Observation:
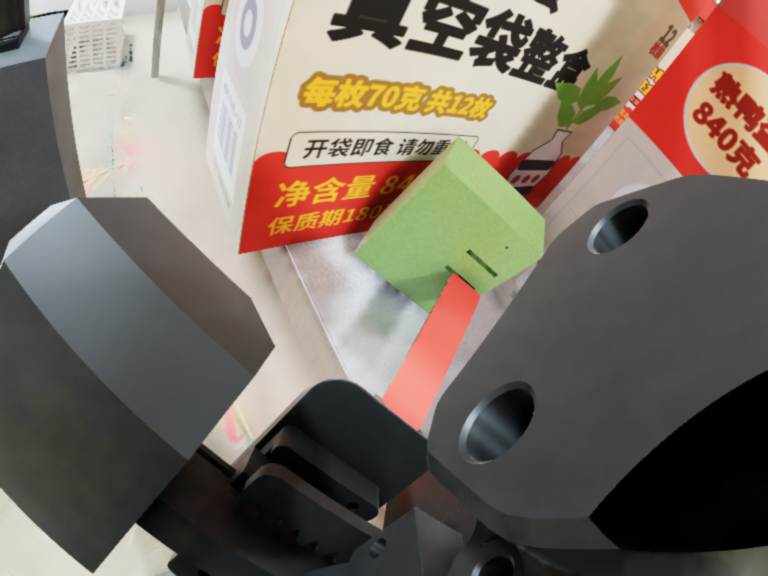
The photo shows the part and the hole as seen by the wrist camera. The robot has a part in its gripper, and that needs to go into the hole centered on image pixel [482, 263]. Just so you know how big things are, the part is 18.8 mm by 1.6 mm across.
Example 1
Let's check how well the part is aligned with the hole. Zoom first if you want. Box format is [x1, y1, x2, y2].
[360, 200, 560, 400]
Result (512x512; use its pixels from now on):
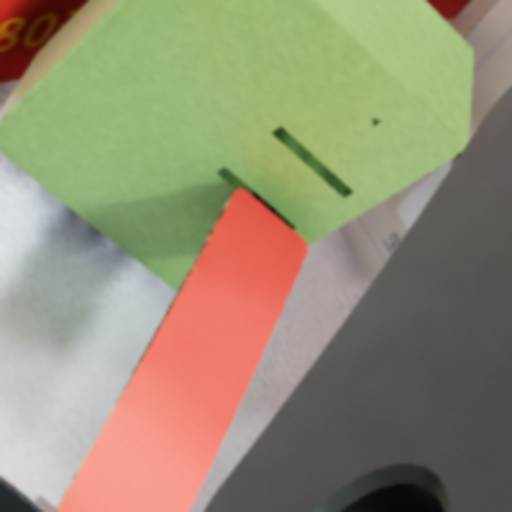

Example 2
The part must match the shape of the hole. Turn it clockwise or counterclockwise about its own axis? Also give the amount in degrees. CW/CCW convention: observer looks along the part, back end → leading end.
clockwise, 6 degrees

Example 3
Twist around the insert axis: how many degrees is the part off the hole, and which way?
6°, counterclockwise

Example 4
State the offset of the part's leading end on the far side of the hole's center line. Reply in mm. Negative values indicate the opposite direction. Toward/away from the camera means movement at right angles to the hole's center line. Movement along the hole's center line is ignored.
+12.8

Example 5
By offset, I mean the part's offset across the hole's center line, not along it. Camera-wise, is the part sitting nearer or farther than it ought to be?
farther

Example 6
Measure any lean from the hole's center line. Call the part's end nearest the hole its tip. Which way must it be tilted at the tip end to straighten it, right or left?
left

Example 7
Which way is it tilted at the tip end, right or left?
right

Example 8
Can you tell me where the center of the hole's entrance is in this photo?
(313, 162)

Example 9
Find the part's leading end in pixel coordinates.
(272, 216)

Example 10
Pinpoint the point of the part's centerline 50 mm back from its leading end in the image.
(176, 410)

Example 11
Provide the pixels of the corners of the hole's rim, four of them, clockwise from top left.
(271, 133), (280, 126), (353, 192), (344, 198)

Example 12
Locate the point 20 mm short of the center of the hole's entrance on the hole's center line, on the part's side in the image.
(294, 235)

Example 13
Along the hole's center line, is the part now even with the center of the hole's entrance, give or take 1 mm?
no

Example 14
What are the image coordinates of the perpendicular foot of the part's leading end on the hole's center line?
(309, 176)

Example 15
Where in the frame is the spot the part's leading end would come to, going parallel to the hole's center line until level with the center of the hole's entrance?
(276, 203)

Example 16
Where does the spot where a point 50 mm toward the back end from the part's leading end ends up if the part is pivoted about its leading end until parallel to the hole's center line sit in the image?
(208, 423)
